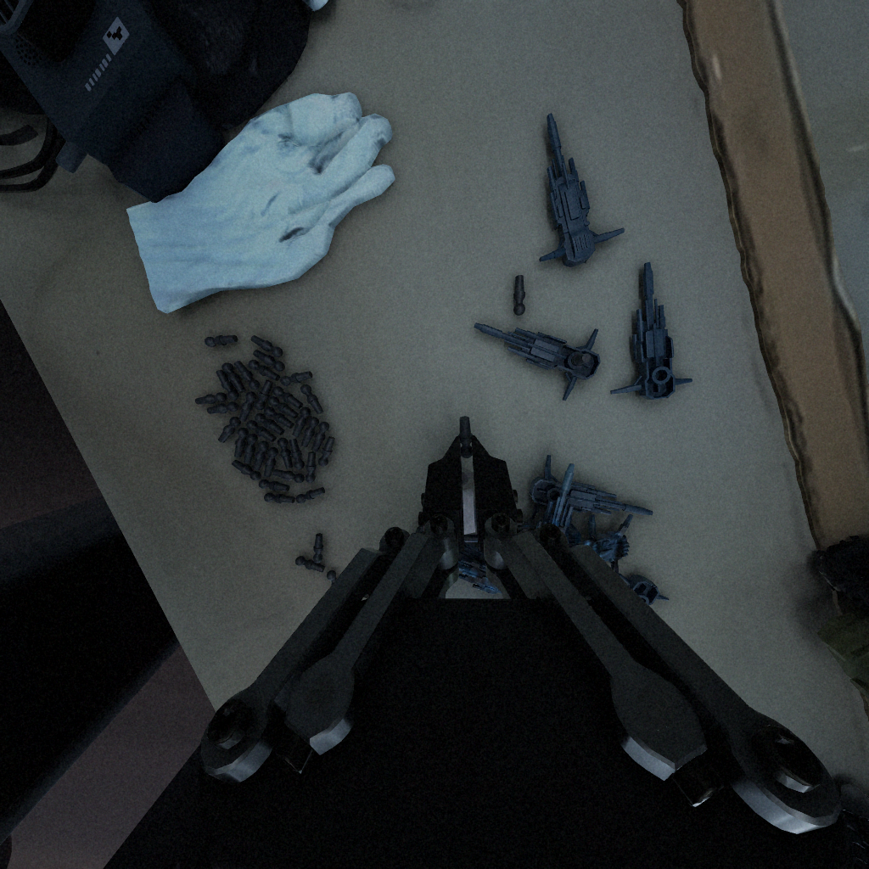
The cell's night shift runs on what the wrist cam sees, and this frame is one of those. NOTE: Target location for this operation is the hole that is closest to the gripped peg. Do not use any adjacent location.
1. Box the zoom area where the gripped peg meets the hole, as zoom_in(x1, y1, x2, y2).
zoom_in(420, 390, 540, 510)
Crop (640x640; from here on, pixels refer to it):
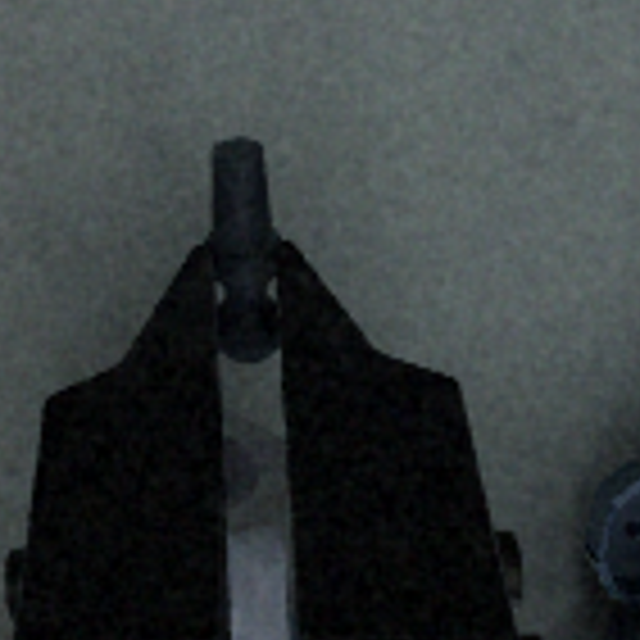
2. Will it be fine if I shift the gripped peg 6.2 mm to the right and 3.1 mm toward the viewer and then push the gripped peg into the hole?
Not yet. That move goes the wrong way. Move the gripped peg 6.2 mm to the left and 3.1 mm toward the viewer. Then push it straight in.
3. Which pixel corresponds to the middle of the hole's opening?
(196, 473)
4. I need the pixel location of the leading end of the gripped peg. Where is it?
(250, 358)
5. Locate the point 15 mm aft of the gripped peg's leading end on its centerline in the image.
(242, 225)
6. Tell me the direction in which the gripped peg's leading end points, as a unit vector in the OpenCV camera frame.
[0.11, 0.87, 0.49]
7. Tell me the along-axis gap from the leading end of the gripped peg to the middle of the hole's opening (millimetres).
11.5 mm
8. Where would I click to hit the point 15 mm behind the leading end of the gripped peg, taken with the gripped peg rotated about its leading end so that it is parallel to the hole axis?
(241, 226)
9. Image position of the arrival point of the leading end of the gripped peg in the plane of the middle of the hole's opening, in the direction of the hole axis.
(256, 450)
